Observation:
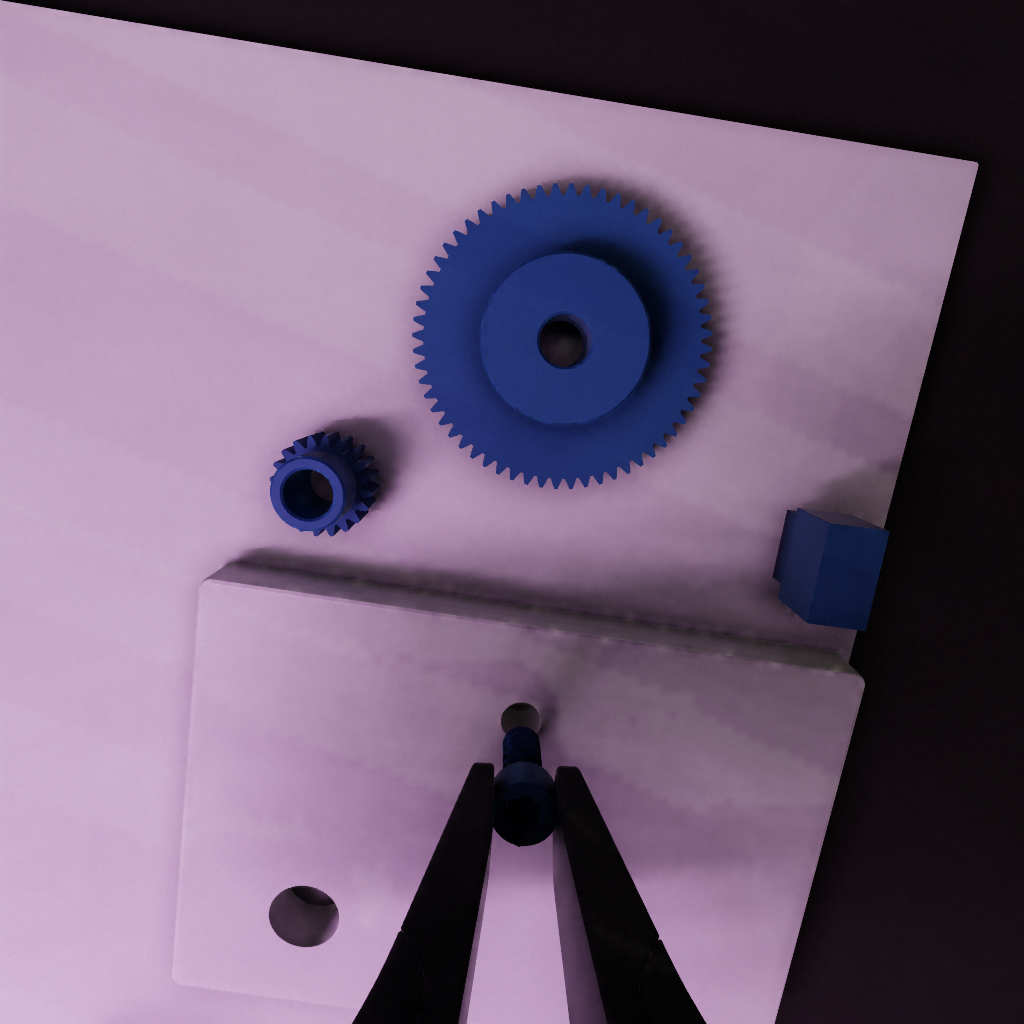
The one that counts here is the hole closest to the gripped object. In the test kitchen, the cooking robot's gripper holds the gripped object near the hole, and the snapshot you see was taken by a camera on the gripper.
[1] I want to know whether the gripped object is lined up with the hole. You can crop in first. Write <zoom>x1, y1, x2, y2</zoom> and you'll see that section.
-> <zoom>430, 670, 600, 840</zoom>
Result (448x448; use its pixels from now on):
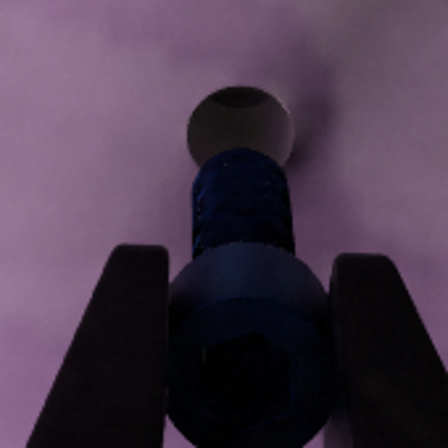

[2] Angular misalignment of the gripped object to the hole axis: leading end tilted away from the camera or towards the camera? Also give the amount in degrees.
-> Away, 3°

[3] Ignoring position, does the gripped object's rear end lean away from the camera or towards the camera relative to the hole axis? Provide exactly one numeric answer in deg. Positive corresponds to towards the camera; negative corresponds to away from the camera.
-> 3

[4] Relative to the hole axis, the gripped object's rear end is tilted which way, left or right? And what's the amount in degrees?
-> Right, 1°

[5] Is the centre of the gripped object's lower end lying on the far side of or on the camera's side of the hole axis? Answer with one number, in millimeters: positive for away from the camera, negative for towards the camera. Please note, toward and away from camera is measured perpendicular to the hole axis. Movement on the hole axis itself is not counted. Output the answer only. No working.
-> 3.0

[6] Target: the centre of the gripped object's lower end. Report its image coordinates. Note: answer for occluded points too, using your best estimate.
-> (240, 191)

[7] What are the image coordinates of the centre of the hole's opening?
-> (240, 136)

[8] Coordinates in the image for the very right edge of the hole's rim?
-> (293, 135)

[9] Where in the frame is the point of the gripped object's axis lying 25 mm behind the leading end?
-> (245, 353)

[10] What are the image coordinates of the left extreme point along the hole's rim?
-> (187, 136)

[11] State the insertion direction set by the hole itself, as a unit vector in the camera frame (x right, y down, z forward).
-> [0.01, -0.20, 0.98]

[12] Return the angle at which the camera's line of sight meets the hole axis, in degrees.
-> 28°

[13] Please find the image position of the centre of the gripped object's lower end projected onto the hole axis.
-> (240, 158)

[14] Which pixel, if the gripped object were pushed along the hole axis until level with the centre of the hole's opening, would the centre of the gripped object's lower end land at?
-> (239, 168)
